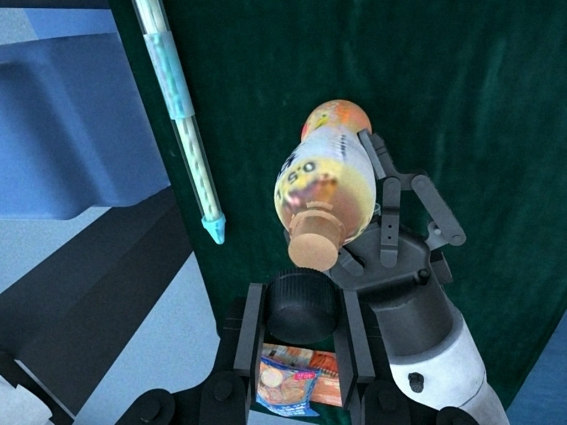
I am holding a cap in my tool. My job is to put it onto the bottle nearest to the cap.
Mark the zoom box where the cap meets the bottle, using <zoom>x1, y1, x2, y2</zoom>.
<zoom>230, 150, 400, 320</zoom>
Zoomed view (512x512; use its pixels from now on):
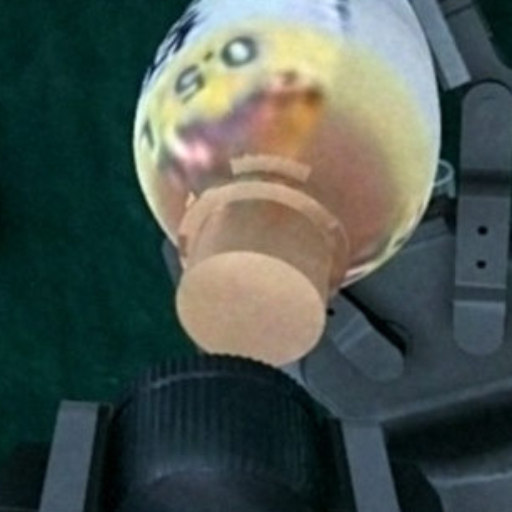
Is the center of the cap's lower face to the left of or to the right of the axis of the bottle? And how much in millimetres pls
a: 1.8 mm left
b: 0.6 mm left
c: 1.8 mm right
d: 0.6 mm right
a
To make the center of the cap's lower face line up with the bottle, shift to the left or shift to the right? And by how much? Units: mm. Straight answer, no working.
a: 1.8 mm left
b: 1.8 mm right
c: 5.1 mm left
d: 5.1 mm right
b
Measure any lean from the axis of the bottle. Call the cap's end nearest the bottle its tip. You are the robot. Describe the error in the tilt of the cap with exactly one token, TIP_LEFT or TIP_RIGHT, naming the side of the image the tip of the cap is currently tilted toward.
TIP_LEFT
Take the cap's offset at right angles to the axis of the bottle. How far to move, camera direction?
0.9 mm toward the camera.
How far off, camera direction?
0.9 mm too far from the camera.
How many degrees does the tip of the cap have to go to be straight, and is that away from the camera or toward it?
2.0°, away from the camera
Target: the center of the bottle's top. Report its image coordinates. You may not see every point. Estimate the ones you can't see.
(249, 312)
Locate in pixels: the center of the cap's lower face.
(213, 424)
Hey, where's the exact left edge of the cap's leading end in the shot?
(109, 414)
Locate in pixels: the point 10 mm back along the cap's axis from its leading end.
(213, 484)
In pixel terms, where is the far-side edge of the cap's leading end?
(199, 486)
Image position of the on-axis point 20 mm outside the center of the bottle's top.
(230, 401)
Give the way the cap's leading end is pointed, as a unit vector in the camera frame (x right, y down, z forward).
[0.04, -0.60, 0.80]
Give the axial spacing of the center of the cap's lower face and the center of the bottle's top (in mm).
24.3 mm
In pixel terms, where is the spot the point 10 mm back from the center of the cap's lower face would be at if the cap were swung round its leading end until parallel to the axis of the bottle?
(200, 480)
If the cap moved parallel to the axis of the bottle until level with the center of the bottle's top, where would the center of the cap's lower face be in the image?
(237, 313)
